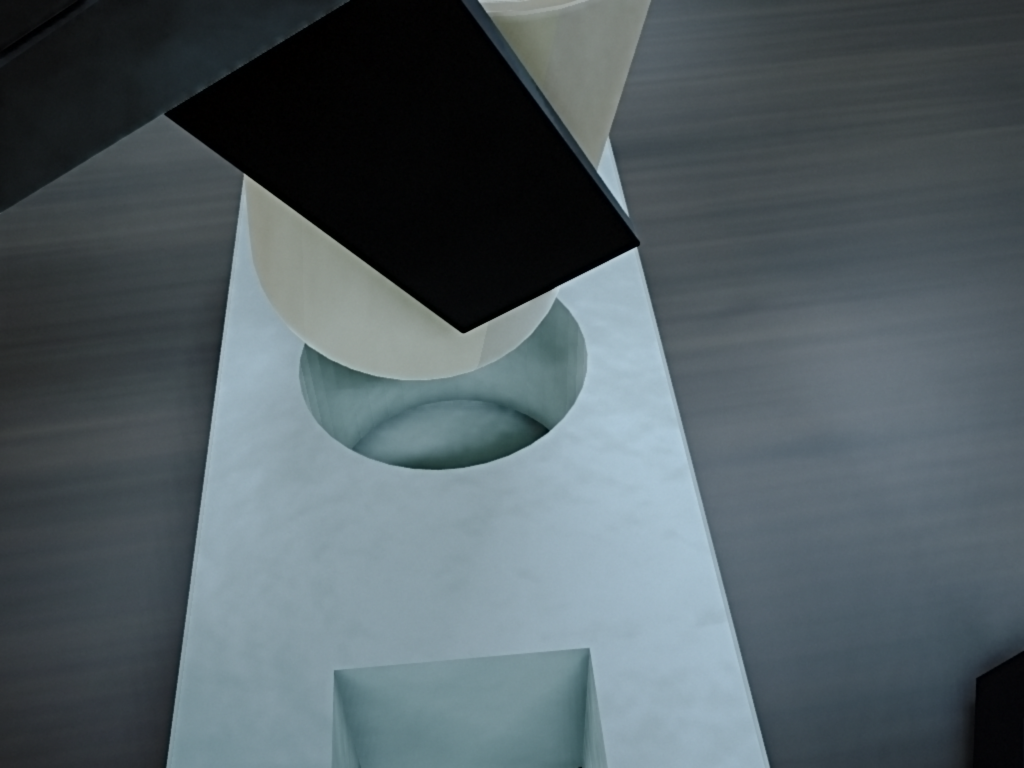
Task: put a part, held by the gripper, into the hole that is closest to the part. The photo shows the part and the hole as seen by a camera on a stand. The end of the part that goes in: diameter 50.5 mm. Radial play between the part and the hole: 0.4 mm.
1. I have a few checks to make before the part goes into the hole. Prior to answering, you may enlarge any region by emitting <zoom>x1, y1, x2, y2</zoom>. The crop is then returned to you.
<zoom>150, 0, 770, 620</zoom>
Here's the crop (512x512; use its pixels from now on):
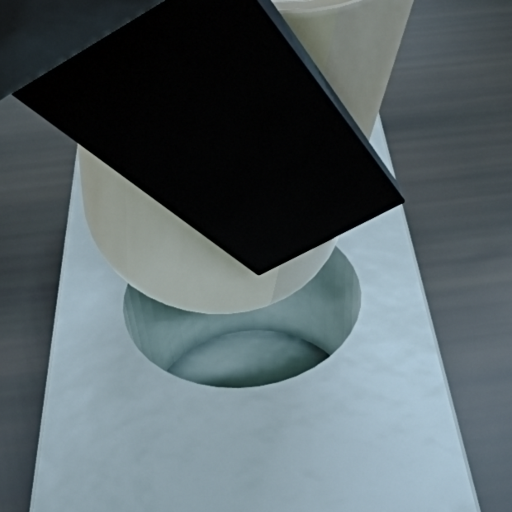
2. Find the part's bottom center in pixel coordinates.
[214, 210]
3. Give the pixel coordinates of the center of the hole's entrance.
[242, 294]
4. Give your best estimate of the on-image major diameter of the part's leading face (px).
249
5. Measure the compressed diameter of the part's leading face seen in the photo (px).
198
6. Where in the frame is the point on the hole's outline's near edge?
[252, 387]
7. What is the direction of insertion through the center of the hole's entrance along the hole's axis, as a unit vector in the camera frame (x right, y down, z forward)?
[0.02, 0.68, 0.73]
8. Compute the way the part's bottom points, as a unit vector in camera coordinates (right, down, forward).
[-0.15, 0.51, 0.85]
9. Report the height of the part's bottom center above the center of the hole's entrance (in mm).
22.4
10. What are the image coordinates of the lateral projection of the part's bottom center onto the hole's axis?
[235, 215]
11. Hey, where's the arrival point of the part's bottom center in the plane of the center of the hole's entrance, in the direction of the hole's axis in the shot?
[223, 289]
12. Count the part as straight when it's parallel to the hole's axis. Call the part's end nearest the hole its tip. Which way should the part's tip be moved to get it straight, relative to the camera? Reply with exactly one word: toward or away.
toward
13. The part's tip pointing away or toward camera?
away
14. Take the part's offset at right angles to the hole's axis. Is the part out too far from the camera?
Yes
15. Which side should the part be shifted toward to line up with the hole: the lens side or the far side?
the lens side
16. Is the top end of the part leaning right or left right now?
Right
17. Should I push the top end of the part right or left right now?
Left
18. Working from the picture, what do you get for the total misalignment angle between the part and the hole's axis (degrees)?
15
